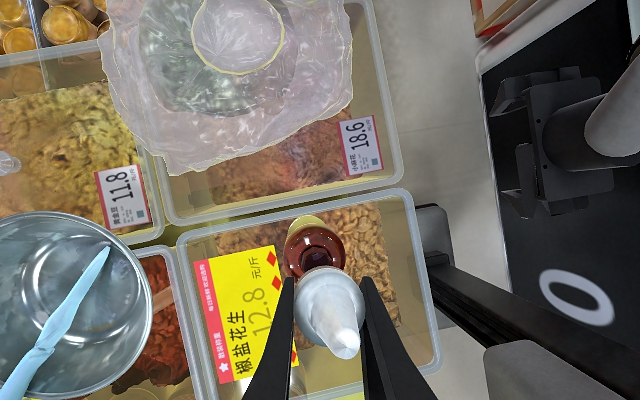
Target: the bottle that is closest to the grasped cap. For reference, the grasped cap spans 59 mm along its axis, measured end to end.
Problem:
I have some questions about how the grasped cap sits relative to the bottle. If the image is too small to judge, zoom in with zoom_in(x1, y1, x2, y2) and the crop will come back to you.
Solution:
zoom_in(220, 170, 450, 400)
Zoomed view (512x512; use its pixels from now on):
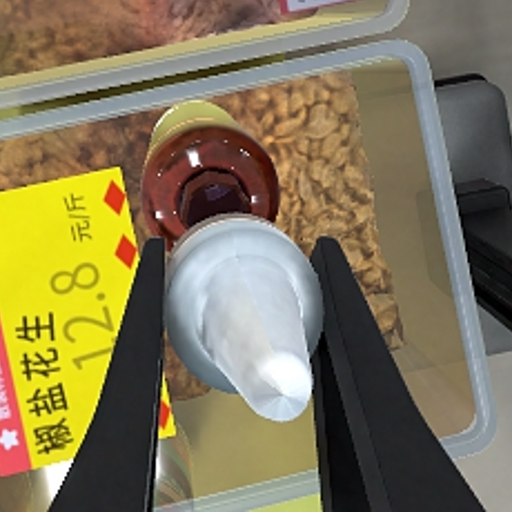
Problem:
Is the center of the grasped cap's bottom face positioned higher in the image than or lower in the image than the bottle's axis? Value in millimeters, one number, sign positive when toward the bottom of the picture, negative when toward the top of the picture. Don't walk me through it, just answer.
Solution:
-6
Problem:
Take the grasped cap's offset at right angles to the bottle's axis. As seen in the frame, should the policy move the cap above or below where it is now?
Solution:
Below
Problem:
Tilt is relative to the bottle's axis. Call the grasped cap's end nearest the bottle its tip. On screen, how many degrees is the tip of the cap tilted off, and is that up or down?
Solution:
6.6°, down
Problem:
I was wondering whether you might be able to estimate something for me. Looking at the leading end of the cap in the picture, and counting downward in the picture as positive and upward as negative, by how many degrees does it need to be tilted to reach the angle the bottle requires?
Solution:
-6.6°
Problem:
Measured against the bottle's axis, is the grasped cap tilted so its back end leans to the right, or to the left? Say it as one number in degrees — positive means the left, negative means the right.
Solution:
-0.7
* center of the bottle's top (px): [216, 215]
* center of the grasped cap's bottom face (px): [233, 285]
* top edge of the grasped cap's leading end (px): [232, 211]
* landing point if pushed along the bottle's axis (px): [210, 197]
